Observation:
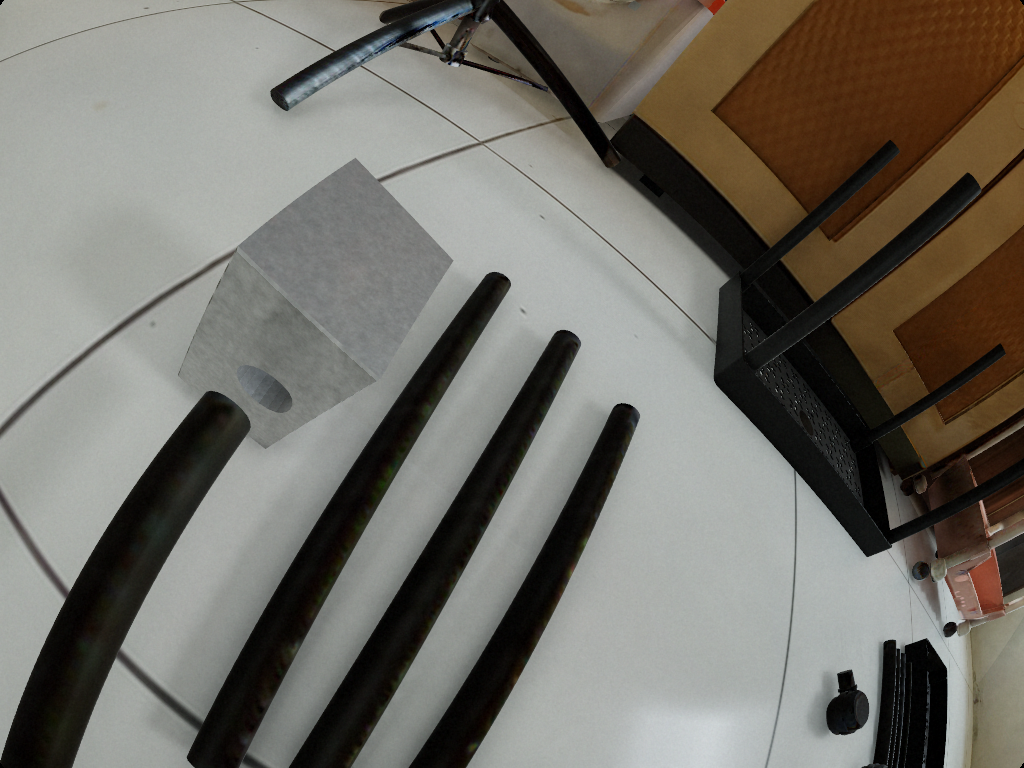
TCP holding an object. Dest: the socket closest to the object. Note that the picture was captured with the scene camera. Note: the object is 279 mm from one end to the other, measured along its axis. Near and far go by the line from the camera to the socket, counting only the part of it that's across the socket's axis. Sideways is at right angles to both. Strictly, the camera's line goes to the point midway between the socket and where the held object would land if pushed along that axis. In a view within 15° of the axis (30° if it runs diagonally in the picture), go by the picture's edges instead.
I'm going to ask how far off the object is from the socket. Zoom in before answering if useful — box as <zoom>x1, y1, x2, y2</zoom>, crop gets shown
<zoom>0, 240, 380, 620</zoom>
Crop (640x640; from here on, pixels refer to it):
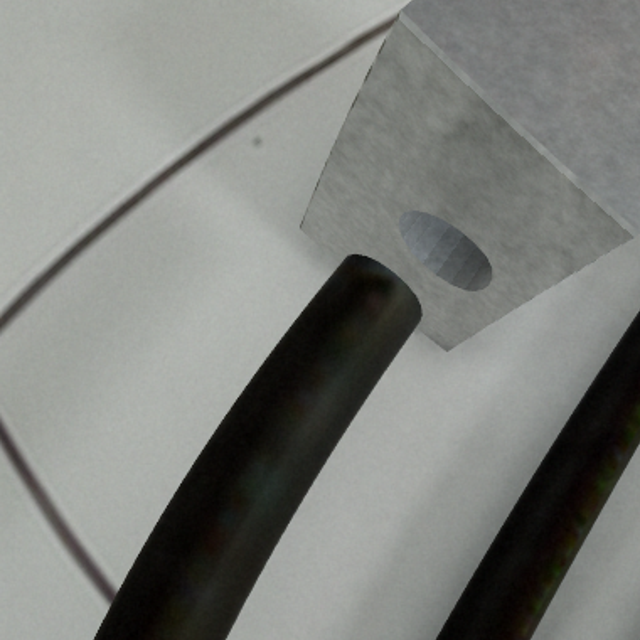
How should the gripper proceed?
Tilt the object's tail end 2° to the right and 5° further from the camera, pivoting on its leading end. Shift the object 5 mm to the right and 4 mm further from the camera. Then slide it straight in.
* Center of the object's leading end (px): (382, 292)
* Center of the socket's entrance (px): (445, 252)
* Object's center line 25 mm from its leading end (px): (302, 403)
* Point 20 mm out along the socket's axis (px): (389, 335)
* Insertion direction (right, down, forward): [0.23, -0.72, 0.66]
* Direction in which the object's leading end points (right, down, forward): [0.20, -0.66, 0.73]
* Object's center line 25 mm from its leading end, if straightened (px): (305, 409)
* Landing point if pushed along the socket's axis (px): (429, 227)
